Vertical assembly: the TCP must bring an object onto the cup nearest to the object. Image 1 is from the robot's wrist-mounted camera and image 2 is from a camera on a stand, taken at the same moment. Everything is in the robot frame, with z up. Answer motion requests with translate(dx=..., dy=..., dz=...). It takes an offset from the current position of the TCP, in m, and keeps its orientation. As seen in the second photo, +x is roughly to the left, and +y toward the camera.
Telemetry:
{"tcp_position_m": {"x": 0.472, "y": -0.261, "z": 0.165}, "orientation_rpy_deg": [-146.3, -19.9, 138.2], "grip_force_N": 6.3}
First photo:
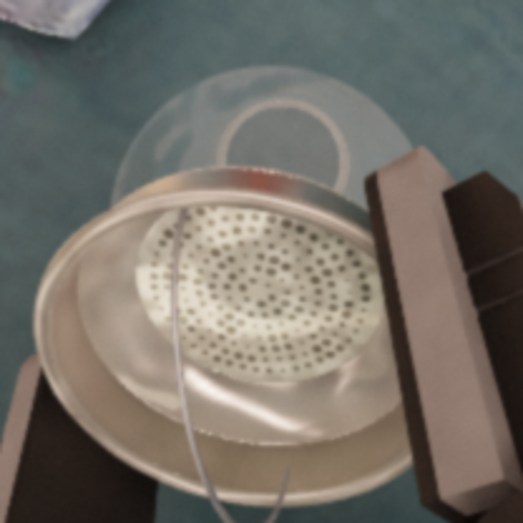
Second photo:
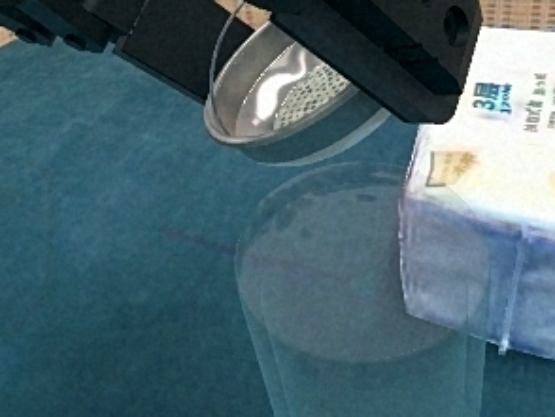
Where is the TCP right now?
{"x": 0.472, "y": -0.261, "z": 0.165}
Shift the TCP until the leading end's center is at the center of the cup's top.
translate(dx=-0.001, dy=0.000, dz=-0.047)
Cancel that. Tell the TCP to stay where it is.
translate(dx=0.000, dy=0.000, dz=0.000)
